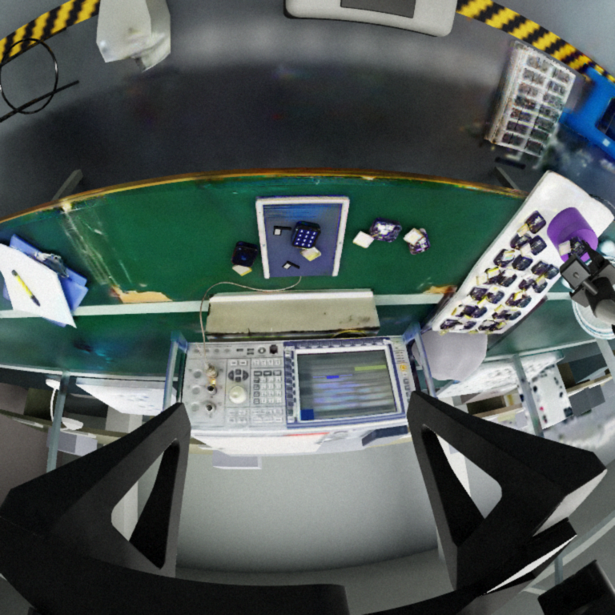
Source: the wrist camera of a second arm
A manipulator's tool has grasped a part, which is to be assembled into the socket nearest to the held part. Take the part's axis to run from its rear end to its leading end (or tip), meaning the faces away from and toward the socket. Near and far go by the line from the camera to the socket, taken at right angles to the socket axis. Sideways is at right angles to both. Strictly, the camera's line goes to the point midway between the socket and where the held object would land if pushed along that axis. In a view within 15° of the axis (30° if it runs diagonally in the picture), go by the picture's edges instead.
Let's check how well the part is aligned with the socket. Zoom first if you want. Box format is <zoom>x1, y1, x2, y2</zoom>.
<zoom>515, 200, 615, 300</zoom>
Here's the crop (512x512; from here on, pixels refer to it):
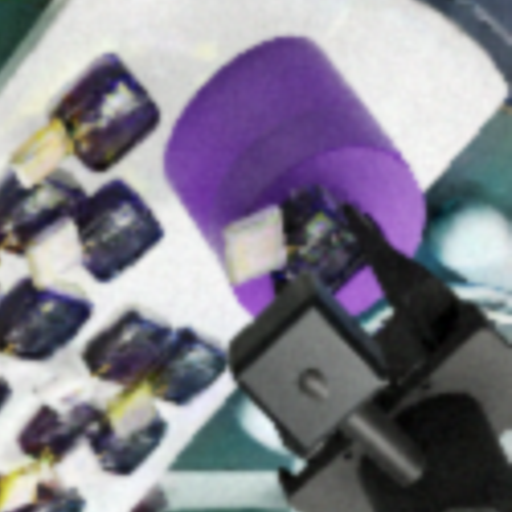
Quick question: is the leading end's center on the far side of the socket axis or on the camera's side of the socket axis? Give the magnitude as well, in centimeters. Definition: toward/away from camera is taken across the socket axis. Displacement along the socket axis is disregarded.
Unclear from this view: probably between 2.10 cm to the camera's side and 1.00 cm to the camera's side. A closer look or another angle would help.
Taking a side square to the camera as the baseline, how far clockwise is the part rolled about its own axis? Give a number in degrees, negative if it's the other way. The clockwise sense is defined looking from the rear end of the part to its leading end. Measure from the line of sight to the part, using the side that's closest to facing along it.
-15
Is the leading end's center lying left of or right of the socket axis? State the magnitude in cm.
0.64 cm left
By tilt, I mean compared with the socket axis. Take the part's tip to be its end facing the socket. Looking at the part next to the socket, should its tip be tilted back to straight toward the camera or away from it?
Its tip should be tilted back away from the camera.
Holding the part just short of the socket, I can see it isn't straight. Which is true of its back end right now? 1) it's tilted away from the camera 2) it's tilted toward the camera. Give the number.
1
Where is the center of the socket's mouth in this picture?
x=329, y=243
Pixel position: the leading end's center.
x=306, y=232
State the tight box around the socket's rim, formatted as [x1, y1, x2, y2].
[262, 177, 393, 305]
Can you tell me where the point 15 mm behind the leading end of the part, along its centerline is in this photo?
x=322, y=259
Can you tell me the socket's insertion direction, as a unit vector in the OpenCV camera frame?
[0.21, -0.78, 0.60]
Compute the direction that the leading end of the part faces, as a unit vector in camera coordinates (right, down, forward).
[0.13, -0.80, 0.59]
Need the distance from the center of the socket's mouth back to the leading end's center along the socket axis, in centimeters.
0.21
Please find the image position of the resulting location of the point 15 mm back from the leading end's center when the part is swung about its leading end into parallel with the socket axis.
x=320, y=258
